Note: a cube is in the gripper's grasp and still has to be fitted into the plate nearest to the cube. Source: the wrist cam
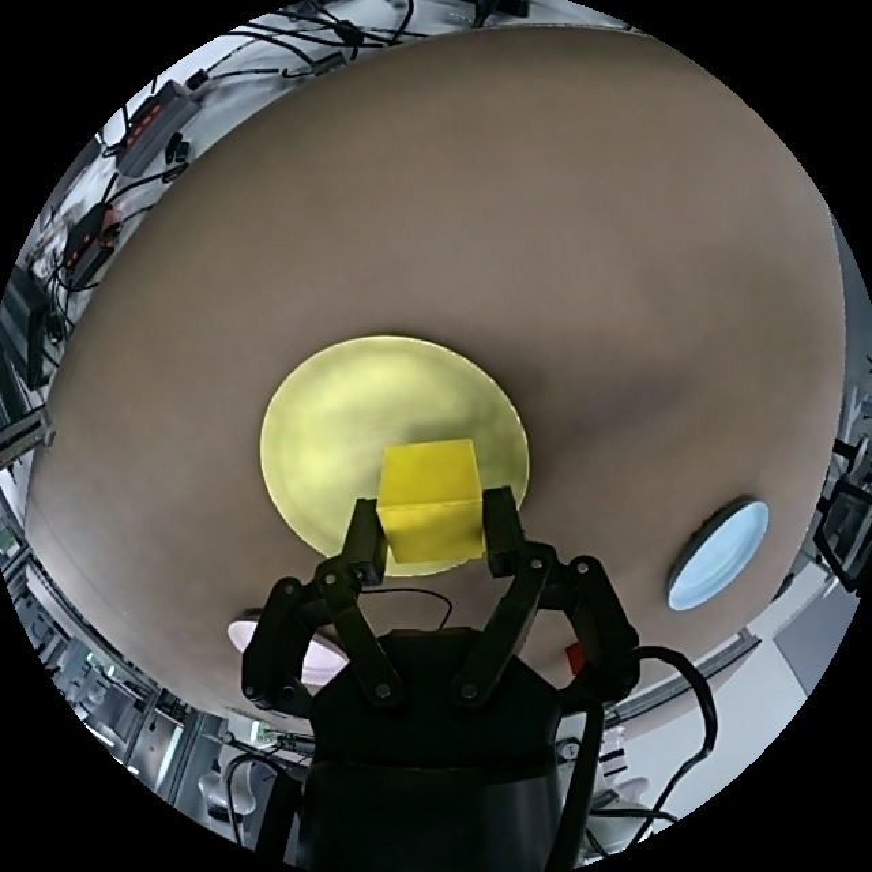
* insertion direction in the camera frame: [0.00, -0.40, 0.92]

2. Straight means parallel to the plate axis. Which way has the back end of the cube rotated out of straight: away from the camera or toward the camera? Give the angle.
Away from the camera, 12°

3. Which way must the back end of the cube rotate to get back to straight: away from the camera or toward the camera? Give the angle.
Toward the camera, 12°
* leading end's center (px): (432, 473)
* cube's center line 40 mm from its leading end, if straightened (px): (432, 512)

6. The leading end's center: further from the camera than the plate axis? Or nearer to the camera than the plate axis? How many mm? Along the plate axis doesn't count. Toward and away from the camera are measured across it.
nearer, 15.0 mm
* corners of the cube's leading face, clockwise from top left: (385, 445), (471, 437), (473, 497), (400, 503)
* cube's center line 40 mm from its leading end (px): (433, 524)
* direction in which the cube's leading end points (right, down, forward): [-0.02, -0.58, 0.82]
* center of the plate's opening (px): (387, 481)

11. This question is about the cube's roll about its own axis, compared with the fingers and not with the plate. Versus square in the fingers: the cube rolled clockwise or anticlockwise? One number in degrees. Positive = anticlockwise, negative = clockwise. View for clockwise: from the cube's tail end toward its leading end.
-1

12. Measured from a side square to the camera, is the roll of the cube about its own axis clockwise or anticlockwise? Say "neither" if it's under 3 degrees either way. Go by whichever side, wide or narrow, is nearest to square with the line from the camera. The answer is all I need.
anticlockwise
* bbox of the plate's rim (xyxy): [262, 339, 526, 574]
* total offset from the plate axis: 31.3 mm
